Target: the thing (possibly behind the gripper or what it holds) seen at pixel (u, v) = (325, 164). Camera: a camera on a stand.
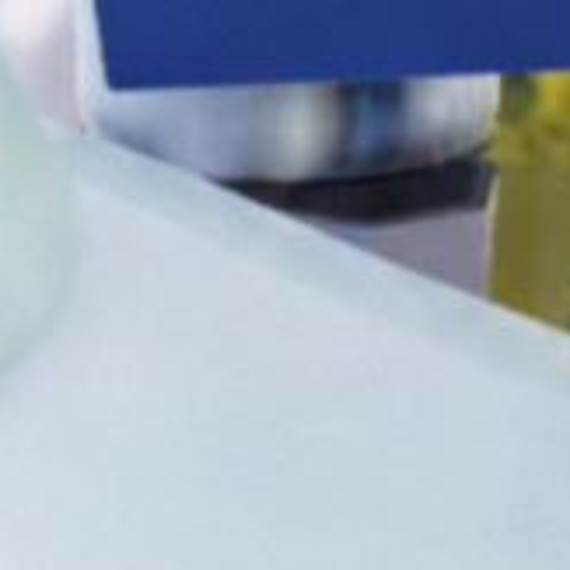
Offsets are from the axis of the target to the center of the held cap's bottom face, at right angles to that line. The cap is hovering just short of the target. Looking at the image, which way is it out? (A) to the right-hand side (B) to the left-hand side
B
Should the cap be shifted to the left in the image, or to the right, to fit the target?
It should be shifted to the right.
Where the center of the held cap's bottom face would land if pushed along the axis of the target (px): (283, 154)
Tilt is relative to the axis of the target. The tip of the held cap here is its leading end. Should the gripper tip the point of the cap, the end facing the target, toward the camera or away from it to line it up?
Away from it
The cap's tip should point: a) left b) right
a
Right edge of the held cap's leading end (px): (499, 127)
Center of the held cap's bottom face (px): (285, 126)
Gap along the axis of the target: 0.23 cm
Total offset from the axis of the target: 0.36 cm
